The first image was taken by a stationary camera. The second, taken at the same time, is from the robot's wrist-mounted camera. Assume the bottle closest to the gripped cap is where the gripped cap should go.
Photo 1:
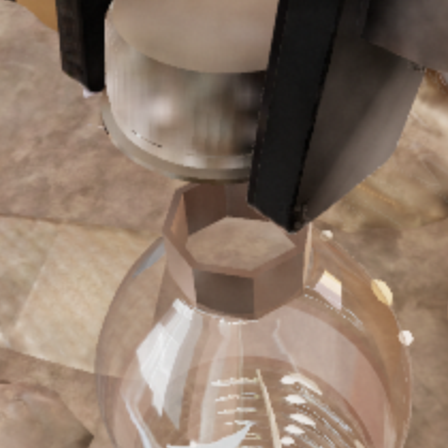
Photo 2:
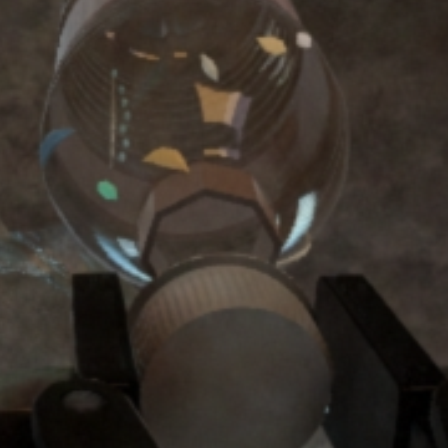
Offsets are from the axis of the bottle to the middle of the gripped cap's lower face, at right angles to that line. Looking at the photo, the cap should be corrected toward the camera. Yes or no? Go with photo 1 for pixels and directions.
No
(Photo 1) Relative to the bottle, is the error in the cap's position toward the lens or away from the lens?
Toward the lens
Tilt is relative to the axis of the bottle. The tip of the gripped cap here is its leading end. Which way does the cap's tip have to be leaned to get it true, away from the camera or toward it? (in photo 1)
Away
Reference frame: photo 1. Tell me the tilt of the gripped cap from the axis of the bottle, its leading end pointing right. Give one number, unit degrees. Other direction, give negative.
-7.8
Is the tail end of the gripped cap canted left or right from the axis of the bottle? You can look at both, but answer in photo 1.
Right
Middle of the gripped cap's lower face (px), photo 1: (211, 108)
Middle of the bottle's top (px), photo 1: (236, 218)
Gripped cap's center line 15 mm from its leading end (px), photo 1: (219, 12)
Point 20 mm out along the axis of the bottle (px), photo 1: (230, 127)
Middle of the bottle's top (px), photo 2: (210, 252)
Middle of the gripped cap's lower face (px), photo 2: (217, 345)
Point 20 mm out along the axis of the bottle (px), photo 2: (220, 312)
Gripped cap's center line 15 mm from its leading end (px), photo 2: (235, 392)
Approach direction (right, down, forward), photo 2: [0.03, -0.46, 0.89]
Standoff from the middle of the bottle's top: 25.1 mm
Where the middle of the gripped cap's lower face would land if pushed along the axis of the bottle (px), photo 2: (205, 266)
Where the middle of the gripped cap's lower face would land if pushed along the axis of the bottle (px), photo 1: (221, 225)
